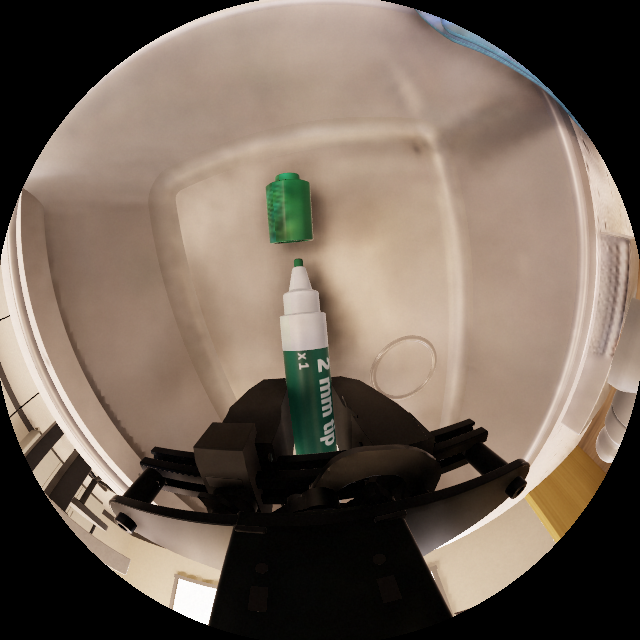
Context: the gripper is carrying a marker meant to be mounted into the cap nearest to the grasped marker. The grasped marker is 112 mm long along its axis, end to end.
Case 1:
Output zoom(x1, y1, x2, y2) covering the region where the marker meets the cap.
zoom(210, 220, 330, 340)
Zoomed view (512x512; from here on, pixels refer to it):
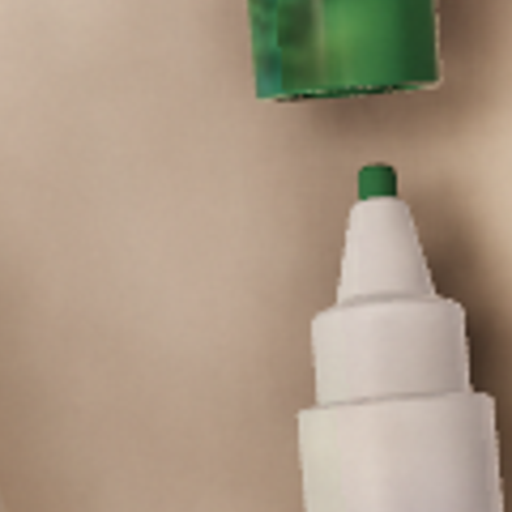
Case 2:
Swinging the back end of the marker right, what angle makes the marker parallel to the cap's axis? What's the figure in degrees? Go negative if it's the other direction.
1
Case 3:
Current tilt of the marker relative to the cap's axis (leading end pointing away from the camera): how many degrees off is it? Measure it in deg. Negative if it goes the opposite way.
19
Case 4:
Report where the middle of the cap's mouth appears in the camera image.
(349, 93)
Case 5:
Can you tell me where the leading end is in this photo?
(376, 167)
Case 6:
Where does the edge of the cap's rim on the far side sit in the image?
(350, 96)
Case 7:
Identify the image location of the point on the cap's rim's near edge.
(347, 89)
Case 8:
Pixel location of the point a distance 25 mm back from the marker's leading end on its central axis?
(397, 438)
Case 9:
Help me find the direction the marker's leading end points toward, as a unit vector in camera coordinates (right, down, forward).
[-0.09, -1.00, 0.03]
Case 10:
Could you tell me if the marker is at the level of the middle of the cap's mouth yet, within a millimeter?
no
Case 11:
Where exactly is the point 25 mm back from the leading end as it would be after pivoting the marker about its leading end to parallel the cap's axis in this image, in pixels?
(399, 426)
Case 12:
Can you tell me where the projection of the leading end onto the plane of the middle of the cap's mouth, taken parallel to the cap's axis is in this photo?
(370, 91)
